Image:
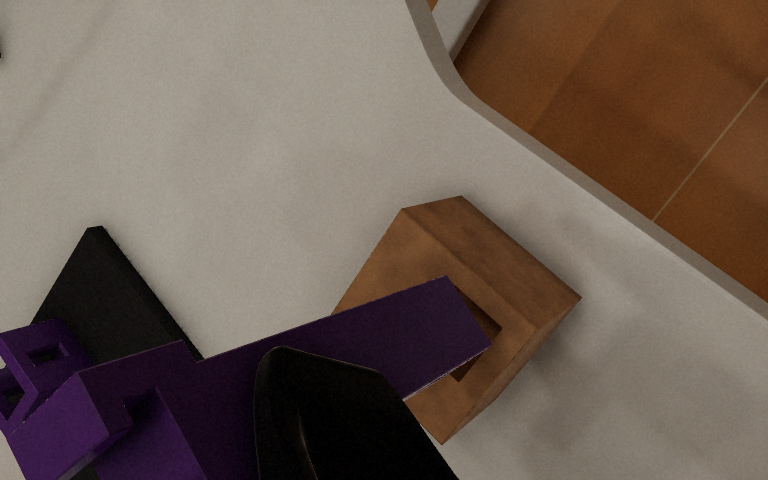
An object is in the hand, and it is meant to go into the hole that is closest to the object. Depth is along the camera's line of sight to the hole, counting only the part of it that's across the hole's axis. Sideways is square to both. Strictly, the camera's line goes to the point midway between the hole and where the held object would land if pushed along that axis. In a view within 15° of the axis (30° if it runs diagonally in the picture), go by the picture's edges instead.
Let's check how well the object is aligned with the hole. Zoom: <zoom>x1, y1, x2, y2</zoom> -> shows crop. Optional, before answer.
<zoom>310, 150, 640, 480</zoom>
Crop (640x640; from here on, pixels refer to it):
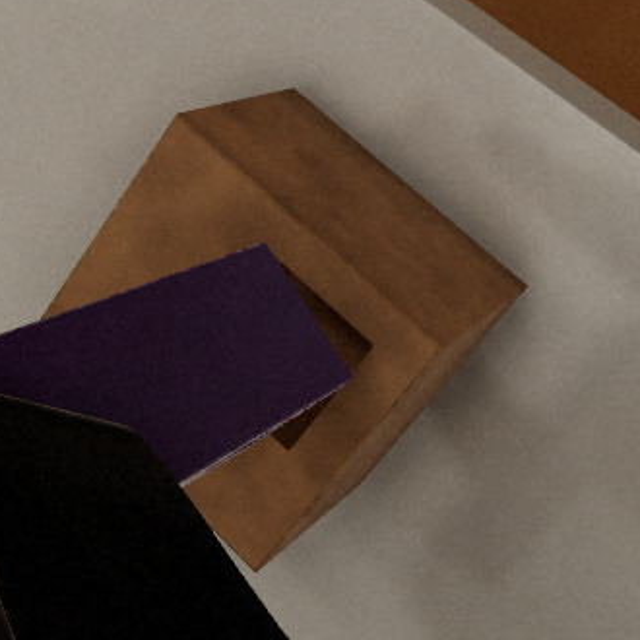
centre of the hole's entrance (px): [274, 347]
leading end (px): [257, 346]
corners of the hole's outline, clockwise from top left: [259, 242], [374, 345], [288, 451], [181, 350]
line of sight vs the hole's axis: 29.2 degrees
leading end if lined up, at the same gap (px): [219, 379]
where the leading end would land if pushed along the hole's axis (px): [310, 316]
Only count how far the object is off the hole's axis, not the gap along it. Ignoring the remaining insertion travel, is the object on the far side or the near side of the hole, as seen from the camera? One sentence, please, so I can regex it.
It is on the near side.
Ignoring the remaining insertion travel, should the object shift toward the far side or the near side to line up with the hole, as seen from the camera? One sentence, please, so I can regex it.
It should shift toward the far side.
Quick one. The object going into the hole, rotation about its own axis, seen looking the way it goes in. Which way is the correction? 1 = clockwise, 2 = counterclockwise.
2
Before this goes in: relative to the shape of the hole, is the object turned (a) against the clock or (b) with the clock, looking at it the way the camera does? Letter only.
b
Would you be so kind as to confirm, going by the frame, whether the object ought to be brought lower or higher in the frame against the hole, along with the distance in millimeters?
Lower, 1.3 mm
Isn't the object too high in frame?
Yes
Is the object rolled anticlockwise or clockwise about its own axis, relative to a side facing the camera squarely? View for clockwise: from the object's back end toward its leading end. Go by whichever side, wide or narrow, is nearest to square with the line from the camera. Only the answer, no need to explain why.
anticlockwise
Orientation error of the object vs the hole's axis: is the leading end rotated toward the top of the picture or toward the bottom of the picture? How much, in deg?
down, 1.5 degrees
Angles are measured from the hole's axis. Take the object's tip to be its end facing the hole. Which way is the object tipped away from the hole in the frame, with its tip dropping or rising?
dropping
